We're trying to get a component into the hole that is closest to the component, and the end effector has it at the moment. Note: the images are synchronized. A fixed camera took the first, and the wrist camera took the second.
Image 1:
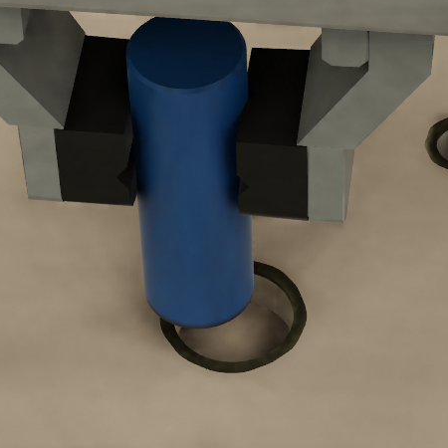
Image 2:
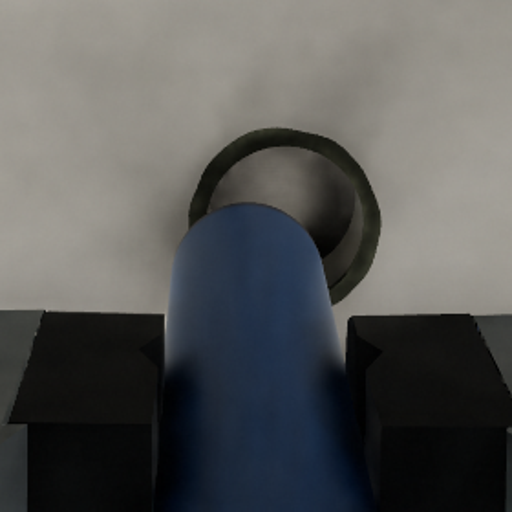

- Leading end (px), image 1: (199, 288)
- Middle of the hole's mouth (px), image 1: (233, 314)
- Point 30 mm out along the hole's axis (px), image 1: (227, 178)
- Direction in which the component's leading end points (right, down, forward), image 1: [0.06, 0.68, 0.73]
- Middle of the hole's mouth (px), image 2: (285, 225)
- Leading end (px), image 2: (247, 276)
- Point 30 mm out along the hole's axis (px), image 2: (309, 377)
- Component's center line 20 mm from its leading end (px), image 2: (254, 384)
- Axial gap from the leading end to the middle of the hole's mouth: 8 mm
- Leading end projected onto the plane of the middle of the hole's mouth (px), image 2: (244, 243)
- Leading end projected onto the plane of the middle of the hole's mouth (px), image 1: (201, 322)
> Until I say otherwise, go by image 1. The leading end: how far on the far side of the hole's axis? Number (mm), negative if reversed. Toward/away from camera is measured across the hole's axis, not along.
-1
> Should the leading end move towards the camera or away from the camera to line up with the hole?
Away
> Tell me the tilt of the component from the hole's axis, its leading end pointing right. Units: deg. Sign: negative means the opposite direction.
-0.1
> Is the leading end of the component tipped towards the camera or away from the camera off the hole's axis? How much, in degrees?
0.5° towards
